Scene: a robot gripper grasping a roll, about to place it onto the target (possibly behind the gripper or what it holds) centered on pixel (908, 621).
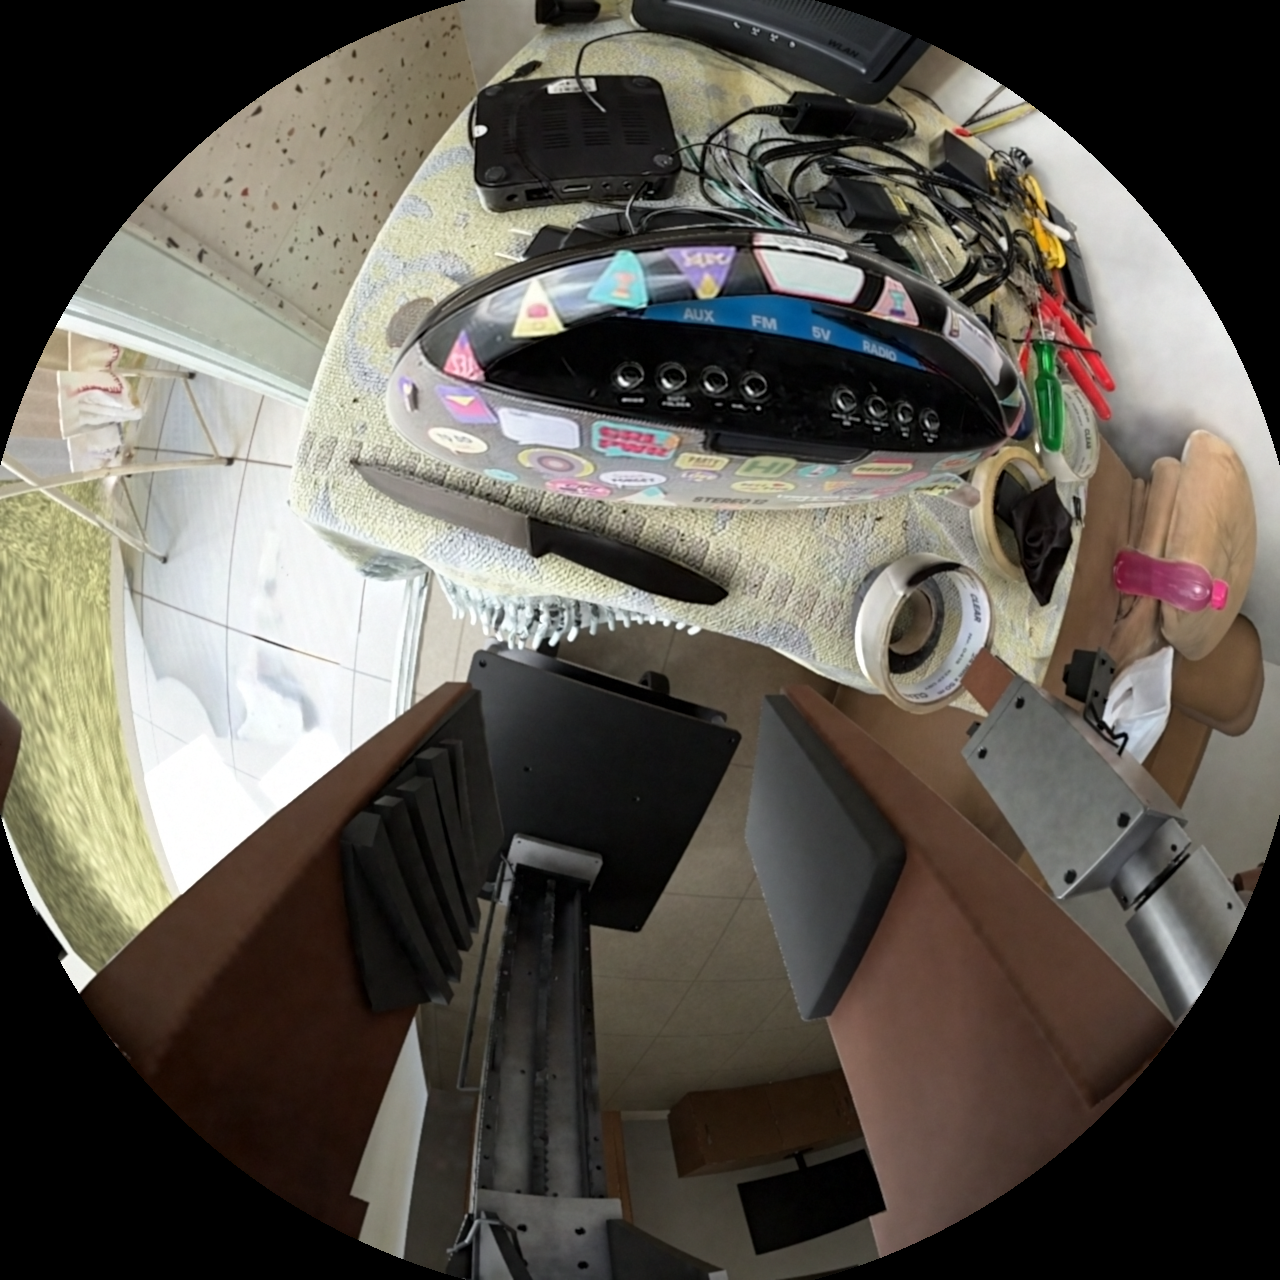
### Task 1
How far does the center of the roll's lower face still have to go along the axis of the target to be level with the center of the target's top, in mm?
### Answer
8.2 mm

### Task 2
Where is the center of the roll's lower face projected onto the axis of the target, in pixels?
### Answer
[916, 623]

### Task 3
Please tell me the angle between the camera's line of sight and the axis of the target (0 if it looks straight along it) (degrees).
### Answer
41 degrees

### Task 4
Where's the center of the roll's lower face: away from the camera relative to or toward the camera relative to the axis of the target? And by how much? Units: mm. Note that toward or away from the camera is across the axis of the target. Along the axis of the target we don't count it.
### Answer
Away, 0.5 mm

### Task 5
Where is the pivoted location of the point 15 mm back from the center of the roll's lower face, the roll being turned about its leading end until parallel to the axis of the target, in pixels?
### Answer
[931, 630]

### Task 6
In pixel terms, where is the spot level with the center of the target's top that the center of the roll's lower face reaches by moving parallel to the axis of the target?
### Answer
[908, 622]

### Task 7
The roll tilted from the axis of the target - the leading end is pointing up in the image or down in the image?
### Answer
Up

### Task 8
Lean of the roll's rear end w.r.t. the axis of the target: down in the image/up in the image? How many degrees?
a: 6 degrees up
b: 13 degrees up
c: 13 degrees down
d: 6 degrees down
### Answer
d

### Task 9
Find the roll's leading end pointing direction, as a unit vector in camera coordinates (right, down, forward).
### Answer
[-0.08, -0.33, 0.94]

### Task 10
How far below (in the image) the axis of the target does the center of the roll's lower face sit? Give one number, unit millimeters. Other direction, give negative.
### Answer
0.8

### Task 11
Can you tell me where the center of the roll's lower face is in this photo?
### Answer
[916, 625]
